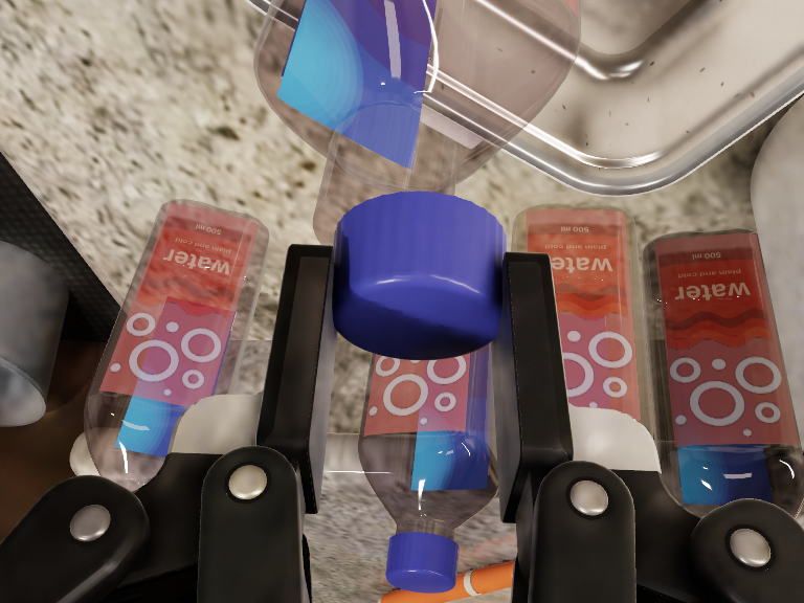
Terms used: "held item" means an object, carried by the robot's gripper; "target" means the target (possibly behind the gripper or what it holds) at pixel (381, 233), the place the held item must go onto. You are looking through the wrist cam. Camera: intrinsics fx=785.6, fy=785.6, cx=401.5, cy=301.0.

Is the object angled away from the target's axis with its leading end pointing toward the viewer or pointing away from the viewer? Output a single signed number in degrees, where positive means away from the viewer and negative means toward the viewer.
-6
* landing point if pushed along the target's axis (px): (421, 230)
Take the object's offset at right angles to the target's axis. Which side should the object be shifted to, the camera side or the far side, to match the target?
The far side, 2.4 mm.
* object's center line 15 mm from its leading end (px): (417, 317)
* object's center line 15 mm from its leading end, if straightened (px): (411, 311)
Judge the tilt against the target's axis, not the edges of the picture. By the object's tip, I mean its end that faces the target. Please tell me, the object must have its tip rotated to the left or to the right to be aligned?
To the right.
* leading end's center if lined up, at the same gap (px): (379, 246)
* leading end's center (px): (419, 243)
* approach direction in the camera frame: [0.11, -0.81, 0.58]
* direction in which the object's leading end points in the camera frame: [0.04, -0.87, 0.49]
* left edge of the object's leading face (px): (333, 236)
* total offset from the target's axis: 7.5 mm
